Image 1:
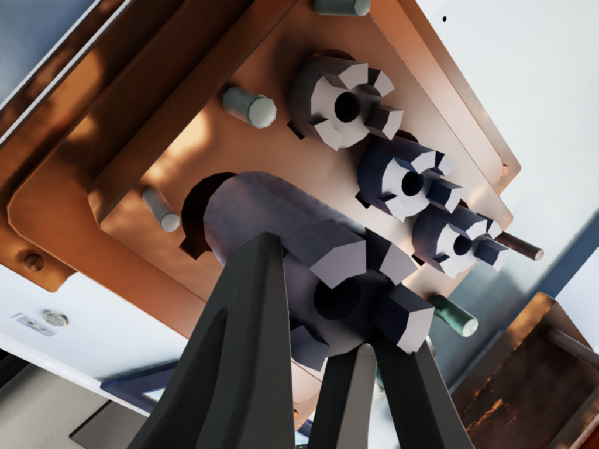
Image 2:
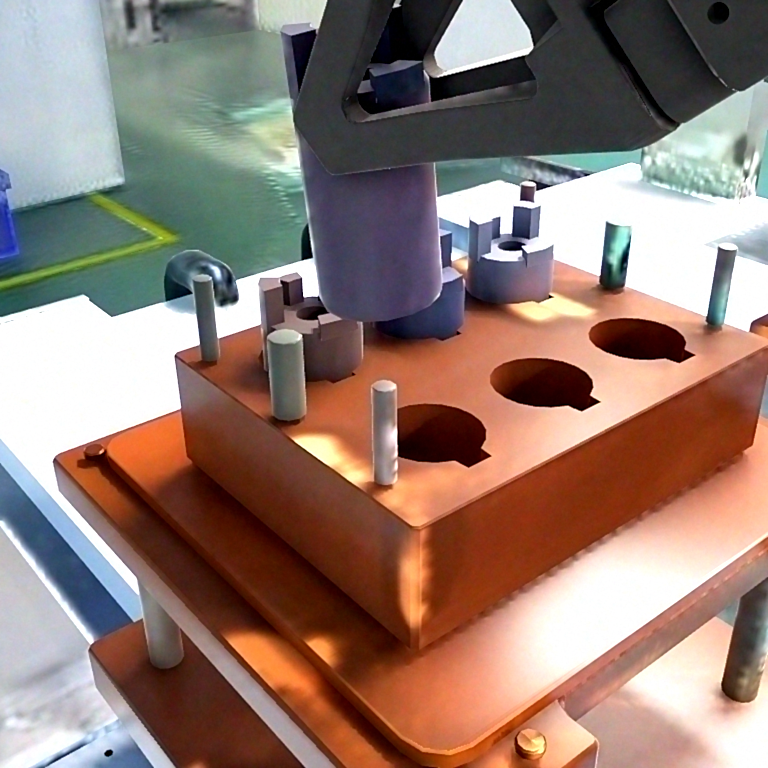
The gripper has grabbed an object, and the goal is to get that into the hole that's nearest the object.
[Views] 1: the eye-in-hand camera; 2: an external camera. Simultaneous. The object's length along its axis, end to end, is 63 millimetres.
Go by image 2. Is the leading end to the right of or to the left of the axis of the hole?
Left
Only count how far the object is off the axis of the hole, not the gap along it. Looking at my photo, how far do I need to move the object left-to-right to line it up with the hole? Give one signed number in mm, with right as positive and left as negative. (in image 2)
+14 mm
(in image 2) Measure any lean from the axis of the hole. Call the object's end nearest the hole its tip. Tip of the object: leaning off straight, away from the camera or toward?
Away
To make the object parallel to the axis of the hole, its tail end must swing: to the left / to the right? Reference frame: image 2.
Right
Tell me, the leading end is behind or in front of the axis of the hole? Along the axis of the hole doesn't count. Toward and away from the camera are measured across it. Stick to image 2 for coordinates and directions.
In front
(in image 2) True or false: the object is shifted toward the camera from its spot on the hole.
True
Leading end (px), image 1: (254, 221)
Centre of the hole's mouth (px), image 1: (219, 217)
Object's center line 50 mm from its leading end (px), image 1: (331, 291)
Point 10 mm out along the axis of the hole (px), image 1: (228, 227)
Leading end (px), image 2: (381, 294)
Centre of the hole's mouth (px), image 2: (436, 434)
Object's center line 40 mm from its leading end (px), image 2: (363, 128)
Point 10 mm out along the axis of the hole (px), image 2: (436, 401)
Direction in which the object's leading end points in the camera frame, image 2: [0.09, 0.84, 0.54]
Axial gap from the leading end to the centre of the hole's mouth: 40 mm
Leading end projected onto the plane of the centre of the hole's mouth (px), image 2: (383, 438)
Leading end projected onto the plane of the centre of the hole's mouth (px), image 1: (210, 181)
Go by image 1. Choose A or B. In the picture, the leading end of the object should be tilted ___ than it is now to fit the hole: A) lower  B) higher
B
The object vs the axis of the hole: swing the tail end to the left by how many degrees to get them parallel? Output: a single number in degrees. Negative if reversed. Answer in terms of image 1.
-4
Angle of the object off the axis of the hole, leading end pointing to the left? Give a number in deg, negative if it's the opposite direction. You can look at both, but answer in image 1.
-4
